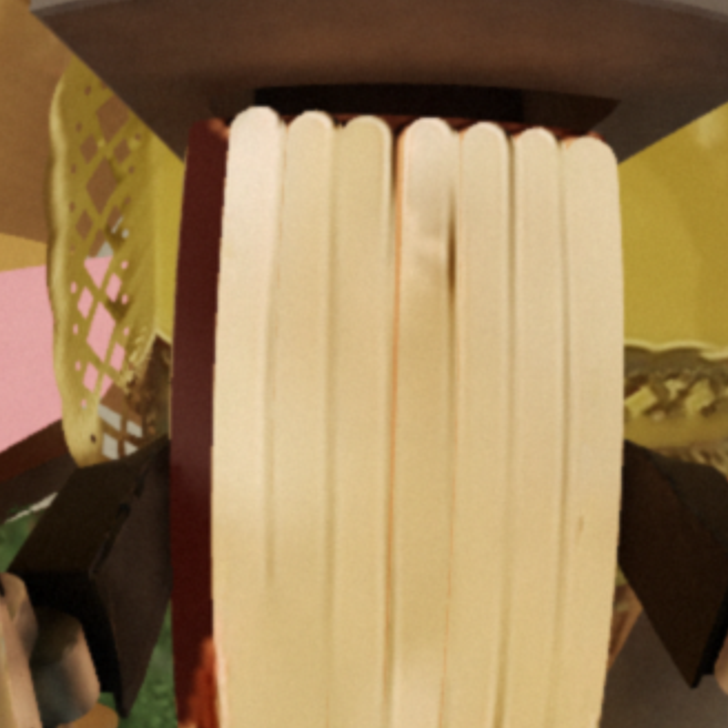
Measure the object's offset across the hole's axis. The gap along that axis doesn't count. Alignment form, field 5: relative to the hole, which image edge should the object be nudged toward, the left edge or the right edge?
Right edge

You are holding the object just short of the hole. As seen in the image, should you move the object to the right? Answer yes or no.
Yes

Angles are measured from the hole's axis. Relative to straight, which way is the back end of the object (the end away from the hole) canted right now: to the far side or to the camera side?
Camera side

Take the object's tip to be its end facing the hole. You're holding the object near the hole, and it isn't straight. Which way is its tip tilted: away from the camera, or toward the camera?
away

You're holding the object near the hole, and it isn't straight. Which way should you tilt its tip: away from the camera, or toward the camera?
toward

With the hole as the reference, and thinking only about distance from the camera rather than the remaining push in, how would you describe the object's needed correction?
Further from the camera

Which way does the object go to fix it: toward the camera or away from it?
Away from the camera, 7.8 mm.
